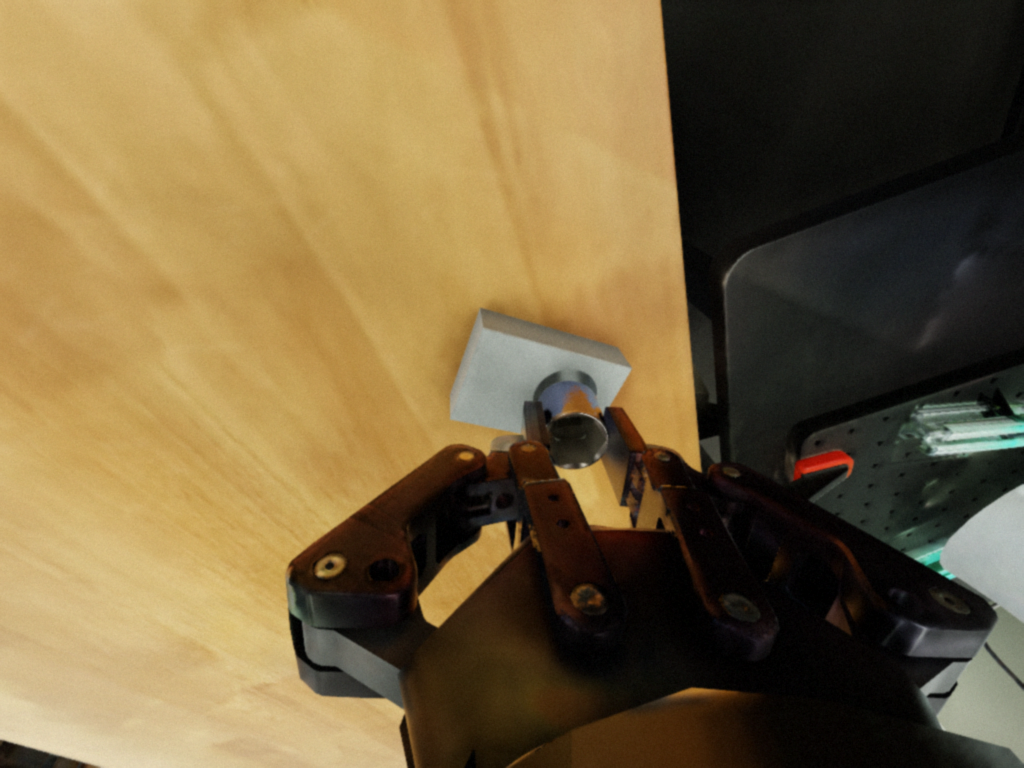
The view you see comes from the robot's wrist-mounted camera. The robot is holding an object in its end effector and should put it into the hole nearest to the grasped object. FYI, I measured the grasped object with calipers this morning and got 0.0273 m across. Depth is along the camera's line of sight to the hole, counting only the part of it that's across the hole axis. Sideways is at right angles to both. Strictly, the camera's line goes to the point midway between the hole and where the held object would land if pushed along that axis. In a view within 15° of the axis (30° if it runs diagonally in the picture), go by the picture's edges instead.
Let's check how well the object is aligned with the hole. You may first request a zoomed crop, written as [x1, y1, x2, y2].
[510, 330, 650, 470]
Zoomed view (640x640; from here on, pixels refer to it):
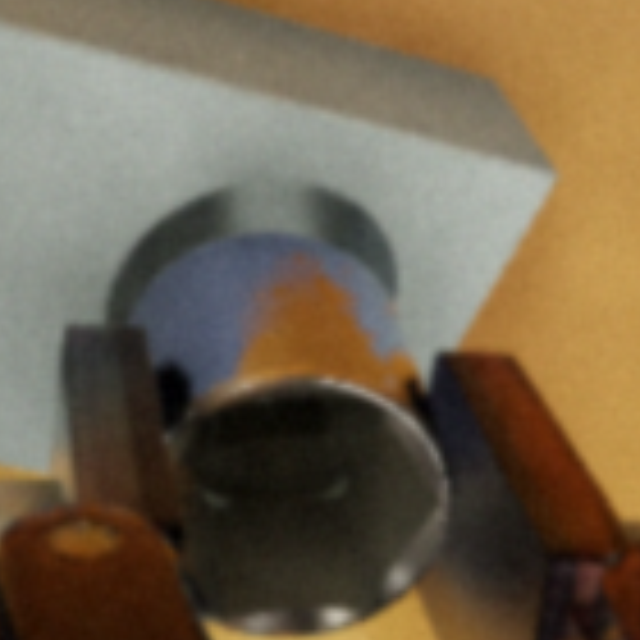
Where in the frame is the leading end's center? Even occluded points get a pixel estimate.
(259, 348)
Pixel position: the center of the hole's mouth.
(252, 306)
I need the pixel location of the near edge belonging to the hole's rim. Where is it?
(208, 193)
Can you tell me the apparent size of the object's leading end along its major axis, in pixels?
277 px
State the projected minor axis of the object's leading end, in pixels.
236 px
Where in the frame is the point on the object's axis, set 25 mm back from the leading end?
(289, 495)
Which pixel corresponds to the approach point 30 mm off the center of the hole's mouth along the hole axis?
(330, 505)
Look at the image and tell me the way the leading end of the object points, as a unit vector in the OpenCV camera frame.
[0.01, -0.46, 0.89]
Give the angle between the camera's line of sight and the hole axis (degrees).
39°
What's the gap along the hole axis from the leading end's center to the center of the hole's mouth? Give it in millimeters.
8.5 mm
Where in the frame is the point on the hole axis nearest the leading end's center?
(272, 357)
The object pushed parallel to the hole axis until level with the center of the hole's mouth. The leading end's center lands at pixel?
(239, 297)
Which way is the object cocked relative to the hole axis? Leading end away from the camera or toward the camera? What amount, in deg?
away, 10°
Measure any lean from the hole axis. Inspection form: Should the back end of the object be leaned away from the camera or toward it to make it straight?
The back end should be leaned 10° away from the camera.
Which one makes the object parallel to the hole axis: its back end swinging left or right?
right
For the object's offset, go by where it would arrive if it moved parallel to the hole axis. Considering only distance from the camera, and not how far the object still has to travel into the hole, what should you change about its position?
Move it farther from the camera
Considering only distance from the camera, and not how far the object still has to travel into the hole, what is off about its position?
It is too close to the camera
